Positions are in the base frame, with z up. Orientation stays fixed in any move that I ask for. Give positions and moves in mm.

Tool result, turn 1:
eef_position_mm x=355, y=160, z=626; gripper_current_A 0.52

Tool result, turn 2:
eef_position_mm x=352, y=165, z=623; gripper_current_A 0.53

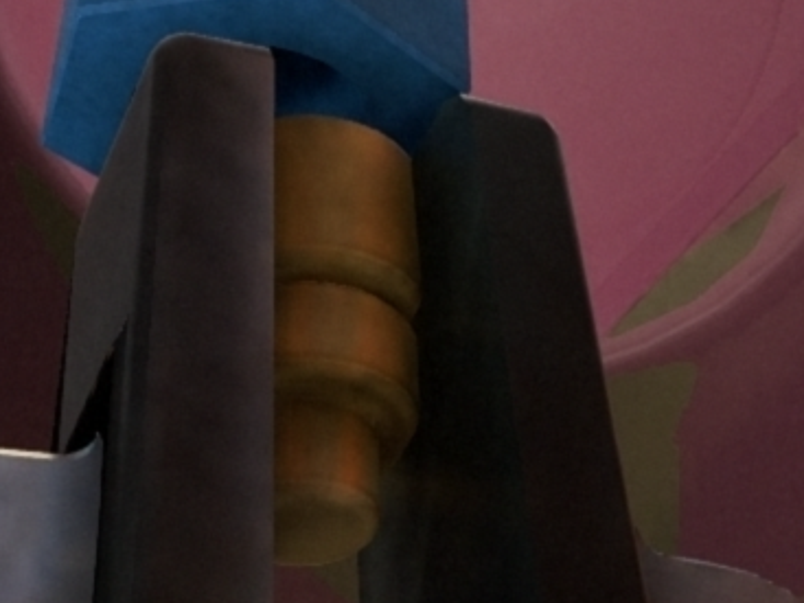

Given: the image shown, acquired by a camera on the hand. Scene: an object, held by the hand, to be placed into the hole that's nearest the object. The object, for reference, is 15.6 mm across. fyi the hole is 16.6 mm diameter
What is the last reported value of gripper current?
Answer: 0.53 A
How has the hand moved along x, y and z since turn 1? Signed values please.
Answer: x=-3, y=5, z=-3
